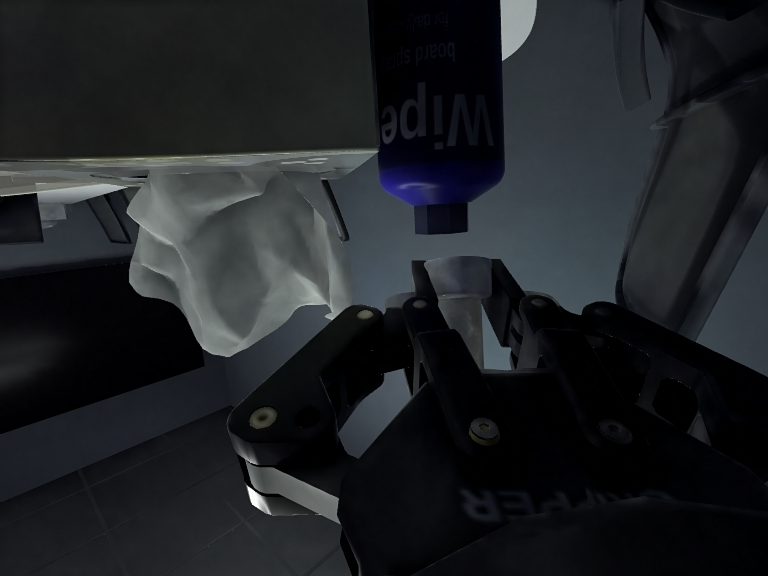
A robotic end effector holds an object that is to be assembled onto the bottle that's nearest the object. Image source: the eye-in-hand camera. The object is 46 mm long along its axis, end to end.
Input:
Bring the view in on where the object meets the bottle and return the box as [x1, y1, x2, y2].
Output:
[390, 190, 540, 340]
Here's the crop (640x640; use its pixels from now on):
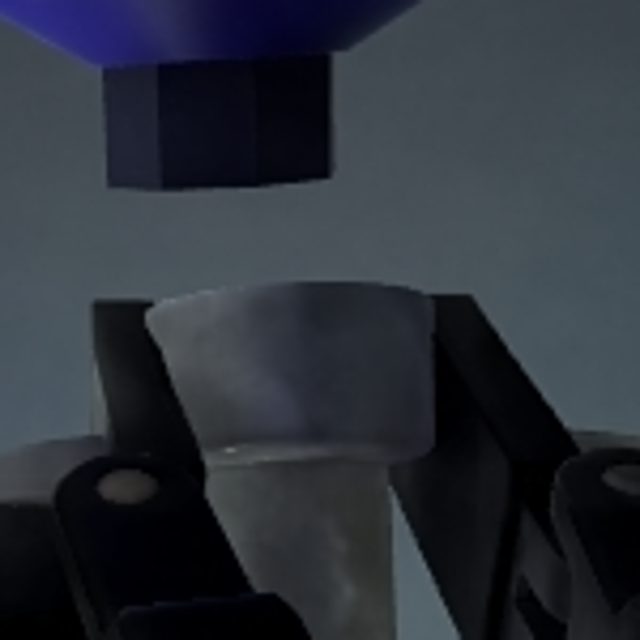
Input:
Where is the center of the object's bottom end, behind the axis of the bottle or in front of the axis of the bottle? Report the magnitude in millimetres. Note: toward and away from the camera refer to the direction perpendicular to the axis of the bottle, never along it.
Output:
Can't tell exactly from this view: somewhere between 14.0 mm in front and 10.0 mm behind. I'd look again from closer, or from another side.
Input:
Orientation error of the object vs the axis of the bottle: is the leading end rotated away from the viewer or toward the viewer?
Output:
Away
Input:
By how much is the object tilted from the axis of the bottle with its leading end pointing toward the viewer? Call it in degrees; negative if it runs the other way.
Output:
-19
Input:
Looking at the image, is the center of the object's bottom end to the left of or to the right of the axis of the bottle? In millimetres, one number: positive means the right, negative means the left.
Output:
5.9
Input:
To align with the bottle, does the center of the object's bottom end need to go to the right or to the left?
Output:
Left
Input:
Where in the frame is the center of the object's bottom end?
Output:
(285, 308)
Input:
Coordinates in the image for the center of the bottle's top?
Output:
(222, 180)
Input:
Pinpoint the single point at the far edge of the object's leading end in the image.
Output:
(284, 331)
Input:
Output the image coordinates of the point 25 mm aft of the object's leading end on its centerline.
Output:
(296, 557)
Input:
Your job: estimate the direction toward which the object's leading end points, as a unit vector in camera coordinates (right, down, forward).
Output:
[-0.02, -0.99, 0.12]
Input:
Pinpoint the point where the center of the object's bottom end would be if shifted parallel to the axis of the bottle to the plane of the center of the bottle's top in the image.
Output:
(283, 177)
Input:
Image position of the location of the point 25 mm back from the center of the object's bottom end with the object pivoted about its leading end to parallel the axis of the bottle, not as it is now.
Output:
(290, 547)
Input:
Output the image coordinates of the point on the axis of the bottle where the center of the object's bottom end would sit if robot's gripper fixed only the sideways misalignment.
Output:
(225, 310)
